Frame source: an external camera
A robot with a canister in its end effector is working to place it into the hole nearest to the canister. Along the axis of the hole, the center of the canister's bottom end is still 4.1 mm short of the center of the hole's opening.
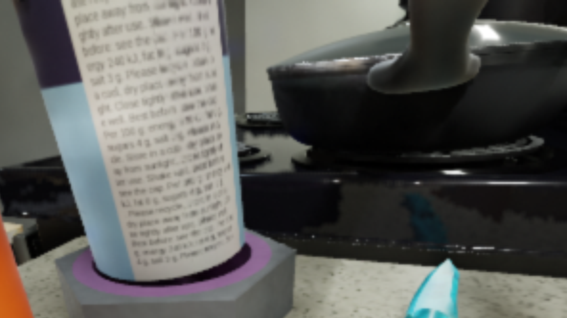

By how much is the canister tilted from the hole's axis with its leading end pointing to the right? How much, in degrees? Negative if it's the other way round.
5
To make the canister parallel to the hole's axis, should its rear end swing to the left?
no
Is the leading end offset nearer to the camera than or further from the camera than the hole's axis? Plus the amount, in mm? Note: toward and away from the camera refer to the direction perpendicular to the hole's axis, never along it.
Unclear from this view: probably between 9.0 mm nearer and 5.0 mm further. A closer look or another angle would help.
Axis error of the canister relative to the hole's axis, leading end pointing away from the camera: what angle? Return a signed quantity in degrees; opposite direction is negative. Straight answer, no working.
3
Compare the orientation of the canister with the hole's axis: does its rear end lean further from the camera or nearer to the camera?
nearer
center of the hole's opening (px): (172, 254)
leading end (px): (169, 246)
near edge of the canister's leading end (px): (173, 278)
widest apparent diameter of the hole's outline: 160 px
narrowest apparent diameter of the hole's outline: 55 px
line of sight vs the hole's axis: 71°
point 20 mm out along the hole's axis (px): (168, 218)
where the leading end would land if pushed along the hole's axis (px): (170, 253)
